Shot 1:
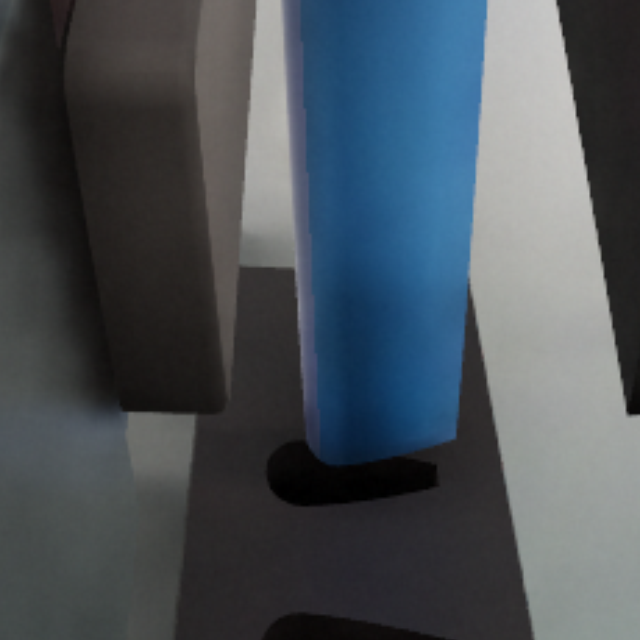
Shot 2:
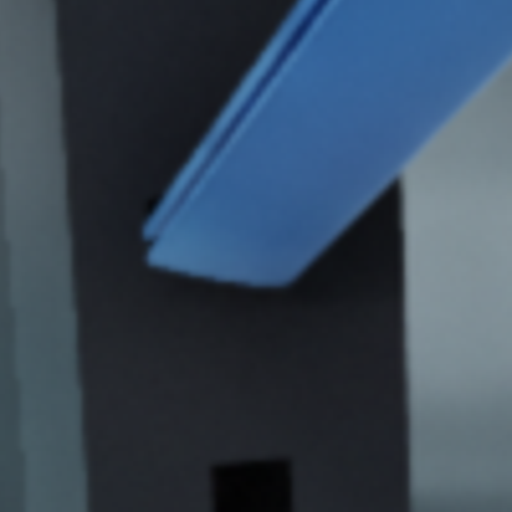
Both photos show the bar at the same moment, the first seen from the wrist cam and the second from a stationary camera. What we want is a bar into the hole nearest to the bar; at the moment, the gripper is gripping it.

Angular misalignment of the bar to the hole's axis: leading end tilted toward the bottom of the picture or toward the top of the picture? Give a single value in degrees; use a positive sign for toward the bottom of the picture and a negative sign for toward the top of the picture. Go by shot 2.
22
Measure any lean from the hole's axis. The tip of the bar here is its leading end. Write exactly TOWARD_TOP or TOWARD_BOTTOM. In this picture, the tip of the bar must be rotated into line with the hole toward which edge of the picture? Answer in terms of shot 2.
TOWARD_TOP
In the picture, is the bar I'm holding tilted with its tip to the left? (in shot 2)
Yes
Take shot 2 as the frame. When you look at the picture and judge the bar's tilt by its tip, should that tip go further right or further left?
The tip should go further right.
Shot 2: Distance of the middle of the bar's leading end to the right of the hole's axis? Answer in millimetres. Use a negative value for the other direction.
-2
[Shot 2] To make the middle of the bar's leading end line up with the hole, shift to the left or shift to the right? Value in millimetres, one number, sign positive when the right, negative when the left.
2
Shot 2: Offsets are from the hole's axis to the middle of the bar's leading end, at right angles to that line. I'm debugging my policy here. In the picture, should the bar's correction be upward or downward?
Upward
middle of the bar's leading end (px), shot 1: (380, 428)
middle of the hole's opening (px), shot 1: (351, 474)
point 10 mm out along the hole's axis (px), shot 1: (358, 387)
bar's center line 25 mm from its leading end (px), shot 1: (381, 268)
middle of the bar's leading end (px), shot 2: (225, 242)
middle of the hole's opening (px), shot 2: (239, 218)
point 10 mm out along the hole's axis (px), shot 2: (271, 225)
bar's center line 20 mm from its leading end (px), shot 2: (303, 148)
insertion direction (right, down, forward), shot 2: [-0.31, -0.19, 0.93]
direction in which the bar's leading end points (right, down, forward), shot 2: [-0.34, 0.20, 0.92]
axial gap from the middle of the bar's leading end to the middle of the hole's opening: 4 mm
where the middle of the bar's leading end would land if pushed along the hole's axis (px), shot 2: (212, 239)
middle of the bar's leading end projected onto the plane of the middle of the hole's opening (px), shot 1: (377, 464)
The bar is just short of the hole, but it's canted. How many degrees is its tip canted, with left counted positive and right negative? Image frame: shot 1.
-2°
